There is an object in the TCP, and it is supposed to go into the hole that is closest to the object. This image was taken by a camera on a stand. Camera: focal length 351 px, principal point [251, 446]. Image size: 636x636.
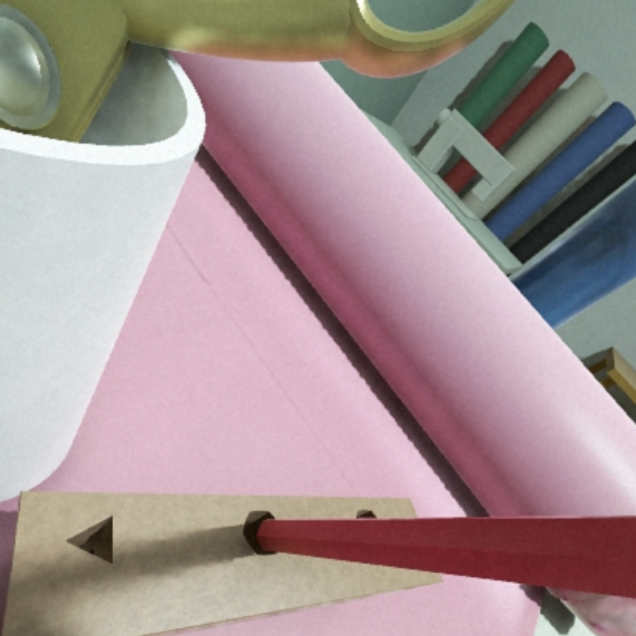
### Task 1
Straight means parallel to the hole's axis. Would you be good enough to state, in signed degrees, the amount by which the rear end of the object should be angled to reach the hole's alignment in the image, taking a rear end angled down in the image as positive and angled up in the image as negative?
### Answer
-16°
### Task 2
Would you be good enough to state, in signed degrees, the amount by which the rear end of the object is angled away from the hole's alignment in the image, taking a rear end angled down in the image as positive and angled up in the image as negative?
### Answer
+16°
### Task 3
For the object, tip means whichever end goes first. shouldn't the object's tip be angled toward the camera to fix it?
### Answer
yes
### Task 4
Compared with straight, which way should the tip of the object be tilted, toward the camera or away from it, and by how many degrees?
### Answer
Toward the camera, 7°
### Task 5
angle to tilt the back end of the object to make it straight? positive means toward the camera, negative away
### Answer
-7°
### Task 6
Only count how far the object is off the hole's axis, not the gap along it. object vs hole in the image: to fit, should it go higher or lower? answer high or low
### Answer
high
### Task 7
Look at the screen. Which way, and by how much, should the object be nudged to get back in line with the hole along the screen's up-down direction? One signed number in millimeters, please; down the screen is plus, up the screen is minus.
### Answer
-1.5 mm
